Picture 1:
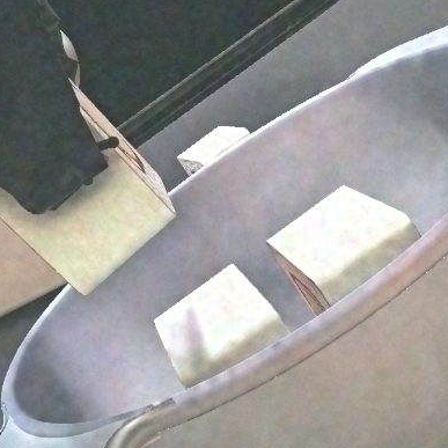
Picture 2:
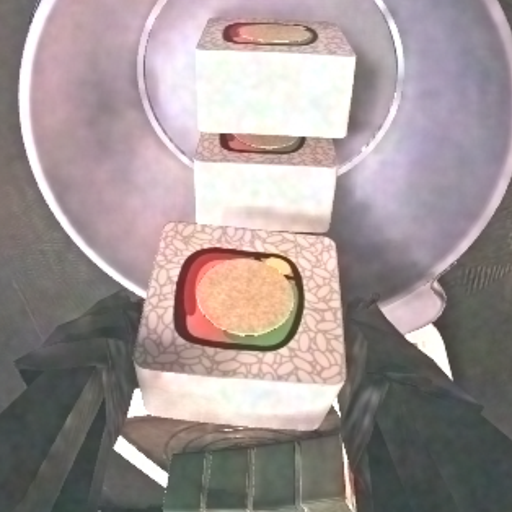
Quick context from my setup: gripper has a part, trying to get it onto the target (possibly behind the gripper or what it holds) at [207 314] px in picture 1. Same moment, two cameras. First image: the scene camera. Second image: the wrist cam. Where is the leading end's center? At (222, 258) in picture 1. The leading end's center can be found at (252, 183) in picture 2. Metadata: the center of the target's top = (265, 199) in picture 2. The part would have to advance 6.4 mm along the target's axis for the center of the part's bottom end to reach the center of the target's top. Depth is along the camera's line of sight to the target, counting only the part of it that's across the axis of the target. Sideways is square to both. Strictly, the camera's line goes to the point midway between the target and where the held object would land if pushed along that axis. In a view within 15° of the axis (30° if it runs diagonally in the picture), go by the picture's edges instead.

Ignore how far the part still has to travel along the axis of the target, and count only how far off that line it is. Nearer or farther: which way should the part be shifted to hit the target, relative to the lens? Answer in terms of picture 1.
Nearer
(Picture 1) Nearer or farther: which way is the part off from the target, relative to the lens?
Farther
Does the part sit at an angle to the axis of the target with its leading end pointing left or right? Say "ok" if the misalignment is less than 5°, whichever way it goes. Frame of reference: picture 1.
right
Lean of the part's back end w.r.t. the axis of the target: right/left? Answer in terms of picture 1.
left
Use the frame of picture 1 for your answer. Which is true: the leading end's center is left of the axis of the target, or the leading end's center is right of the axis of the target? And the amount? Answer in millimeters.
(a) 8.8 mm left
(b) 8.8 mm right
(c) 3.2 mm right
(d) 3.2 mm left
b
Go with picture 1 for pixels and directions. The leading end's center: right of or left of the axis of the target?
right
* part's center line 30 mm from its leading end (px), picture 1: (114, 142)
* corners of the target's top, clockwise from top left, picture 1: (150, 320), (231, 261), (276, 307), (177, 379)
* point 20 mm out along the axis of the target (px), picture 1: (146, 233)
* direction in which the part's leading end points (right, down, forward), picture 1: [0.61, 0.67, 0.42]
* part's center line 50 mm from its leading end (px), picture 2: (237, 367)
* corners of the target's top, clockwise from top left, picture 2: (196, 162), (337, 167), (328, 234), (199, 229)
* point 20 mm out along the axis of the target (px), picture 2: (264, 247)
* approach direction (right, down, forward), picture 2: [0.06, -0.57, 0.82]
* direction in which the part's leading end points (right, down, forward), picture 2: [0.07, -0.67, 0.74]
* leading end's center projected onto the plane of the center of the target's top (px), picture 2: (253, 170)
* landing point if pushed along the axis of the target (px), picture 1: (240, 283)
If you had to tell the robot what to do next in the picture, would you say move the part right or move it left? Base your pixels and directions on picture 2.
I'd say move it right.
